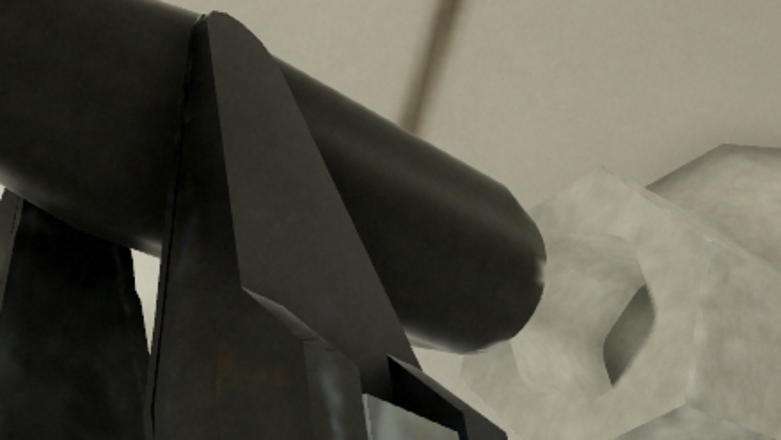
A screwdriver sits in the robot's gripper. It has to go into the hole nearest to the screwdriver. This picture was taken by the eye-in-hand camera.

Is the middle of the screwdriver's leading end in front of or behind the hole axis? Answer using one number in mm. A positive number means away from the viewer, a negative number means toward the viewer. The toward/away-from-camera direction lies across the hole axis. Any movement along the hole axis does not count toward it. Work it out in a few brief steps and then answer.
Leading end at (482, 277), hole at (575, 313)
Gap along the axis ≈ 23.7 mm
Pushed straight in, it lands at (613, 331)
Its miss has a component of 41.5 px toward the viewer
Scale that way ≈ 7.35 px/mm
Offset = 41.5 / 7.35 = 5.6 mm
Answer: -5.6

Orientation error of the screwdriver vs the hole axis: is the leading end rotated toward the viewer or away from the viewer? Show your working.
If it were straight, the screwdriver would be seen about 41° from end-on
It's seen about 35° from end-on
Its rear end leans 41 - 35 = 6° toward the viewer, so its leading end points away from the viewer
Answer: Away
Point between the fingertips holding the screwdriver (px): (146, 68)
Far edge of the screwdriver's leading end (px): (422, 253)
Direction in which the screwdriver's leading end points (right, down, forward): [0.65, 0.32, 0.69]
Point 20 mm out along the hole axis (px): (467, 268)
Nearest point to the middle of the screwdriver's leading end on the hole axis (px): (445, 259)
